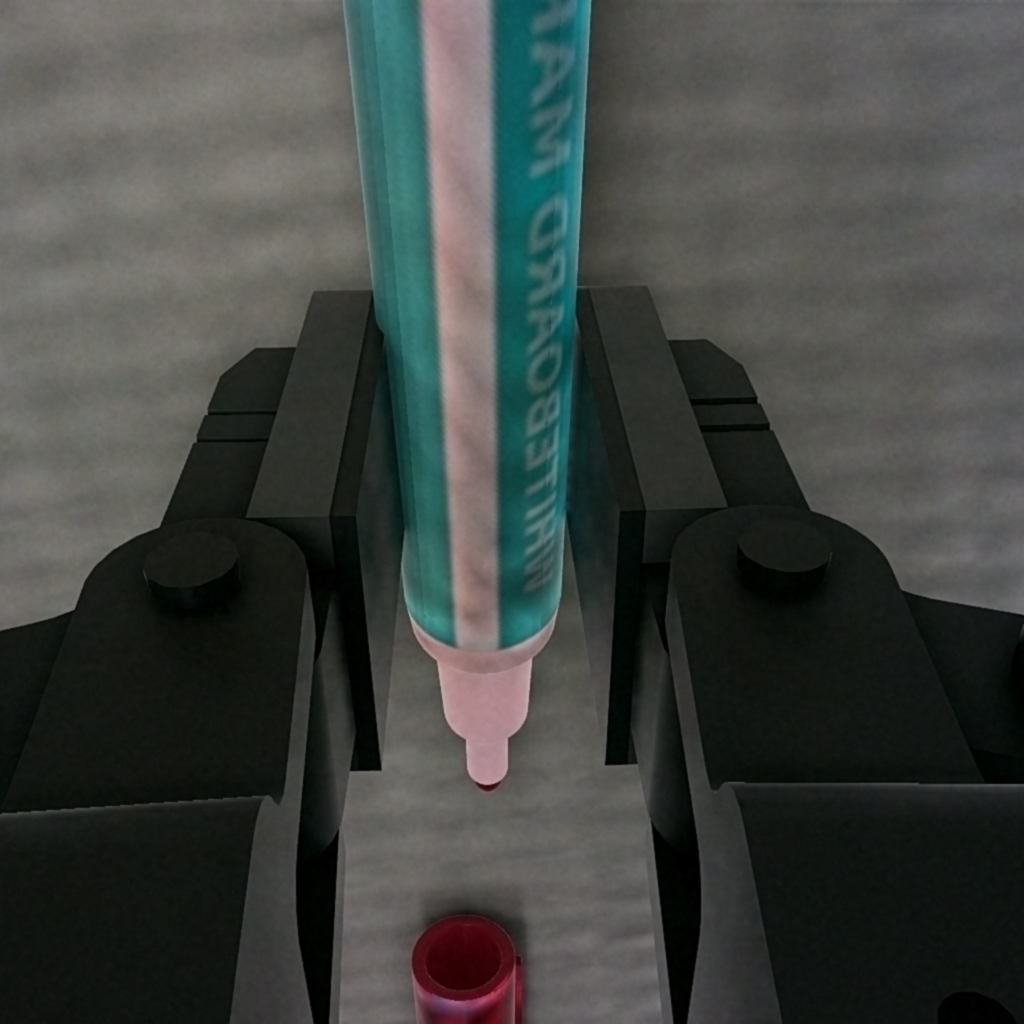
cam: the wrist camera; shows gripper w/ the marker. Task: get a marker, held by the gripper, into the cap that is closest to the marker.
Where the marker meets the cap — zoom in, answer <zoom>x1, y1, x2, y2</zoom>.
<zoom>190, 444, 770, 1024</zoom>
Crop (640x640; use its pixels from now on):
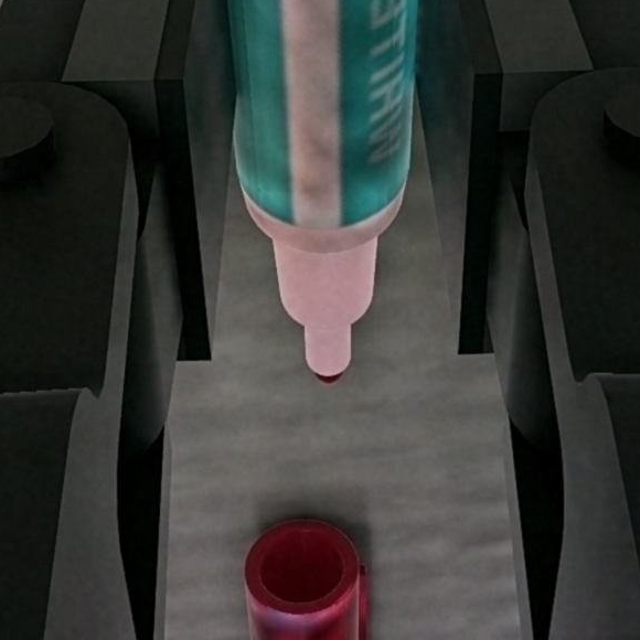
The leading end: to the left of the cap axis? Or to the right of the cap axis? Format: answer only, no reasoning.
Right
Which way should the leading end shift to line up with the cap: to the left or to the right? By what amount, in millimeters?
4.4 mm left
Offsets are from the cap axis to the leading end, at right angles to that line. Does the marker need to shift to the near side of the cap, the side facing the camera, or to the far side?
far
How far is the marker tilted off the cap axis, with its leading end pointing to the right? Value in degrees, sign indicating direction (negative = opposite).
0
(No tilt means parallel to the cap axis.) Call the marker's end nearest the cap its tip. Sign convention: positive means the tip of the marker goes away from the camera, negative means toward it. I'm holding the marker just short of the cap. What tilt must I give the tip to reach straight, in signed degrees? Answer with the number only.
-17
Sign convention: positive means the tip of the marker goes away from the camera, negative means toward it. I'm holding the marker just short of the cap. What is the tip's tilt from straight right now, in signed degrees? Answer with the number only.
17
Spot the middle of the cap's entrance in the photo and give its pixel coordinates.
[301, 564]
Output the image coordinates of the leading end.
[328, 376]
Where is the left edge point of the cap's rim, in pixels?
[258, 566]
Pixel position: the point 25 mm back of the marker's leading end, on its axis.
[325, 258]
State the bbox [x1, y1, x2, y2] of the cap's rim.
[259, 529, 343, 601]
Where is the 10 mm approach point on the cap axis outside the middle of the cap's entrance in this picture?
[299, 513]
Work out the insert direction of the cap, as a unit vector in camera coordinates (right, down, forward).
[0.01, 0.86, 0.51]
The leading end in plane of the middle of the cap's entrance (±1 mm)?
No
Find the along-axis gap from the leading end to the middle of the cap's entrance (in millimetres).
36.7
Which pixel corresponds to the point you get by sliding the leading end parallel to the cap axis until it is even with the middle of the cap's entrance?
[334, 579]
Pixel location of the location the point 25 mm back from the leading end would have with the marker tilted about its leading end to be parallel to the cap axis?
[324, 206]
